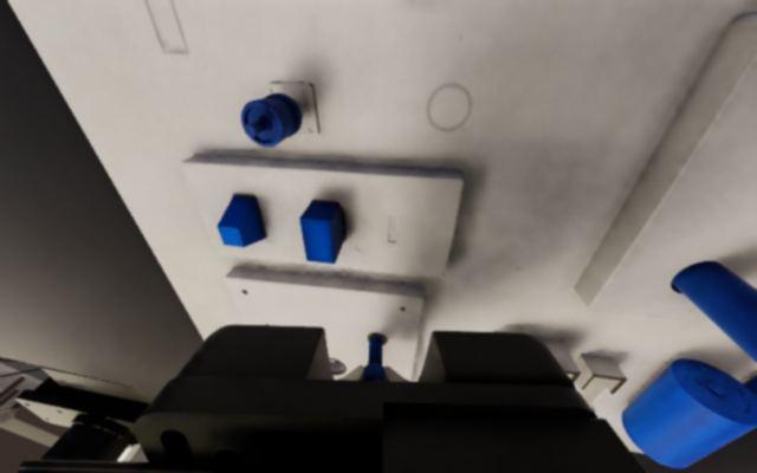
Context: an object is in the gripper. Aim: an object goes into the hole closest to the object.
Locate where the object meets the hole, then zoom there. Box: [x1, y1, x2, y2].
[320, 310, 440, 430]
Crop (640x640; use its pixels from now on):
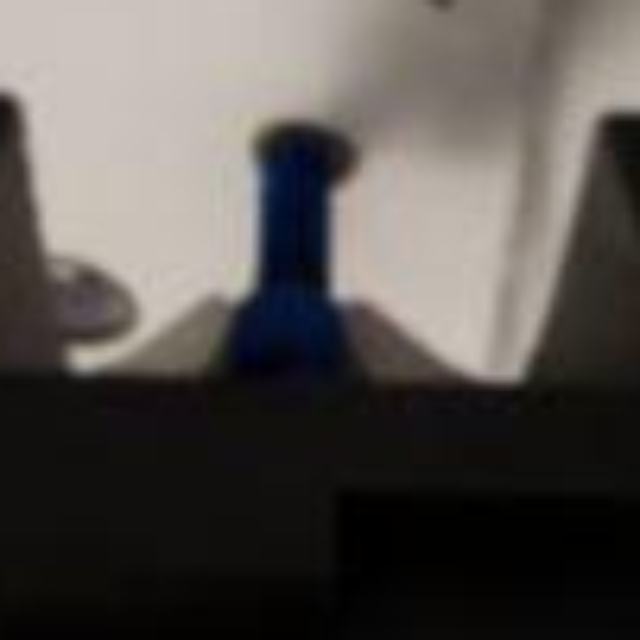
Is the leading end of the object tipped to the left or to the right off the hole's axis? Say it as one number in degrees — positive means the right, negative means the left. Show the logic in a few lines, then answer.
Leading end at [296, 166]
20 mm back along its center line: [289, 322]
If it were straight, that would be at [268, 339]
The difference has a component of 17.8 px to the right
At about 10.04 px/mm, that's 17.8 / 10.04 = 1.8 mm
Its rear end leans asin(1.8 / 20) = 5° that way, so its leading end points to the left
Final answer: -5
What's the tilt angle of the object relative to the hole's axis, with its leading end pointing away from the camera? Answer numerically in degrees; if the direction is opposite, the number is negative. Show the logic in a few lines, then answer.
Leading end at [296, 166]
20 mm back along its center line: [289, 322]
If it were straight, that would be at [268, 339]
The difference has a component of 17.3 px nearer to the camera
At about 5.31 px/mm, that's 17.3 / 5.31 = 3.3 mm
Its rear end leans asin(3.3 / 20) = 9° that way, so its leading end points further from the camera
Final answer: 9
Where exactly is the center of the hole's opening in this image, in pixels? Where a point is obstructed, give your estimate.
[304, 156]
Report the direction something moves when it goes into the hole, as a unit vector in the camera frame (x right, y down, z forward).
[0.13, -0.56, 0.82]
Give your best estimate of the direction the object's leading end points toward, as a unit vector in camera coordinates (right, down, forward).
[0.03, -0.43, 0.90]
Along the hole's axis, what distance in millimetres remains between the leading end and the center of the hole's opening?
1.6 mm
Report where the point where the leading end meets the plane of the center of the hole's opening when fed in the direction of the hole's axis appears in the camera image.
[298, 154]
